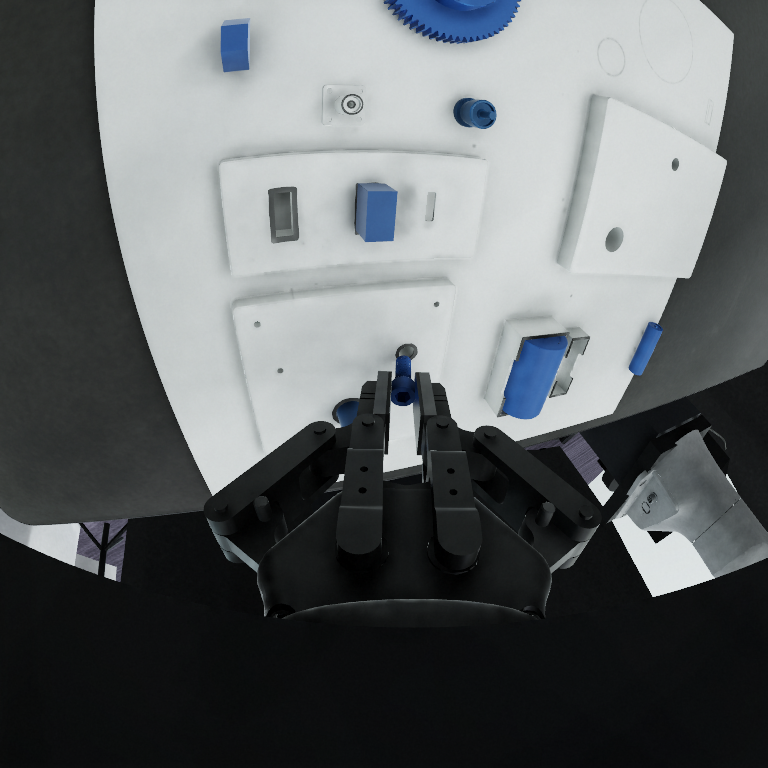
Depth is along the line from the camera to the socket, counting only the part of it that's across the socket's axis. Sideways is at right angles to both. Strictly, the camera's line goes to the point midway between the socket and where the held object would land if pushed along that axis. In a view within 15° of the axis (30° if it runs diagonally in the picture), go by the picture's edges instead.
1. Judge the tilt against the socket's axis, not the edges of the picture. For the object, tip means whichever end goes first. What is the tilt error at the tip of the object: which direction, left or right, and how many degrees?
Right, 18°

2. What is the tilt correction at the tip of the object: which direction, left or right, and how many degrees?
Left, 18°

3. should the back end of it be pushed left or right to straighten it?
right

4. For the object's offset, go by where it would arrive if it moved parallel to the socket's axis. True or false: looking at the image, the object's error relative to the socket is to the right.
False

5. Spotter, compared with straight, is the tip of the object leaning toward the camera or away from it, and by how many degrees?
Away from the camera, 9°

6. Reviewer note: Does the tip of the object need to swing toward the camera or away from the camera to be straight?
The tip needs to swing 9° toward the camera.
